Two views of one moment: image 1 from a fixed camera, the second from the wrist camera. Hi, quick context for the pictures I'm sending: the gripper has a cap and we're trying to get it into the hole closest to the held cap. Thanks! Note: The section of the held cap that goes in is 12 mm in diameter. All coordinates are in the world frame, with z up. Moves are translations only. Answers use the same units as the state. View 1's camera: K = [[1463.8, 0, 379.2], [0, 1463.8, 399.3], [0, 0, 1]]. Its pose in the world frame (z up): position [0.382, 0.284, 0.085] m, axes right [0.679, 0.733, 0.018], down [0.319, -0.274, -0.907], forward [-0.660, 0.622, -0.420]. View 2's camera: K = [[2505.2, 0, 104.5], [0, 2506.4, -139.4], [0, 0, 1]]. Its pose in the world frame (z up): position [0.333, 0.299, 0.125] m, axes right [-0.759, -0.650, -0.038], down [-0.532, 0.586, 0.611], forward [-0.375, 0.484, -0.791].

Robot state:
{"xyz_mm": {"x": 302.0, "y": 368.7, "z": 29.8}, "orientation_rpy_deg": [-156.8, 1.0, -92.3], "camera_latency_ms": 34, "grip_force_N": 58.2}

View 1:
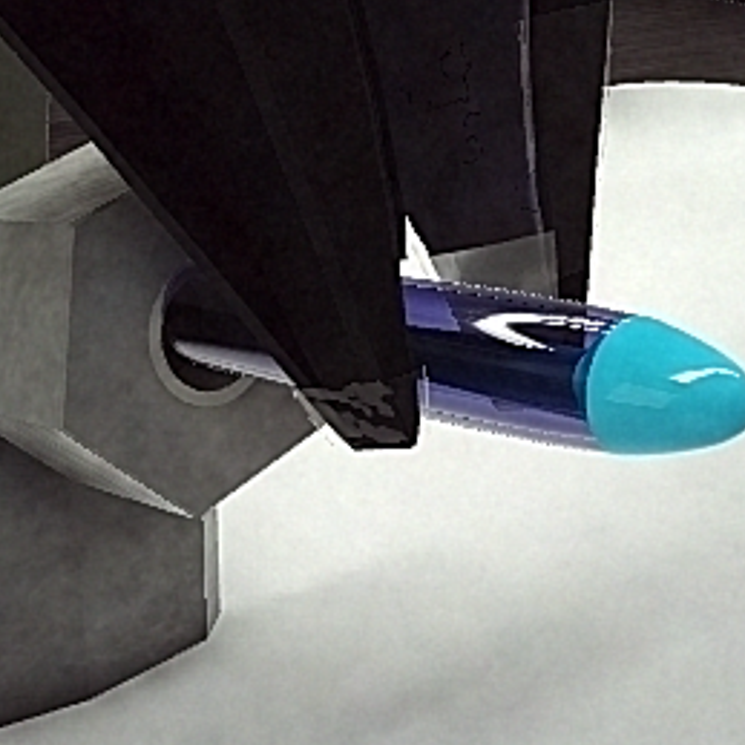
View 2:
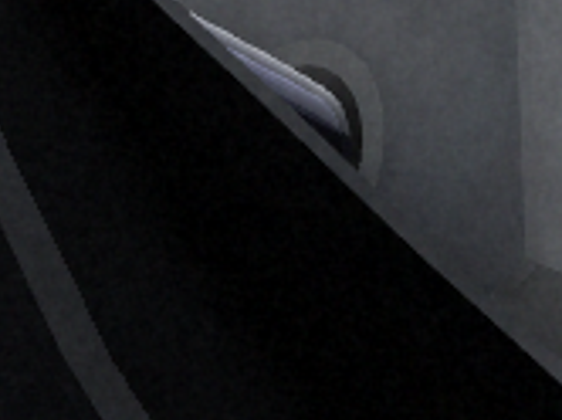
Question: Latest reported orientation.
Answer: [-156.8, 1.0, -92.3]
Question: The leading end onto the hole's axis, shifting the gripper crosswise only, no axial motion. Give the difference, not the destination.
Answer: {"x": 0.7, "y": 1.9, "z": -3.3}
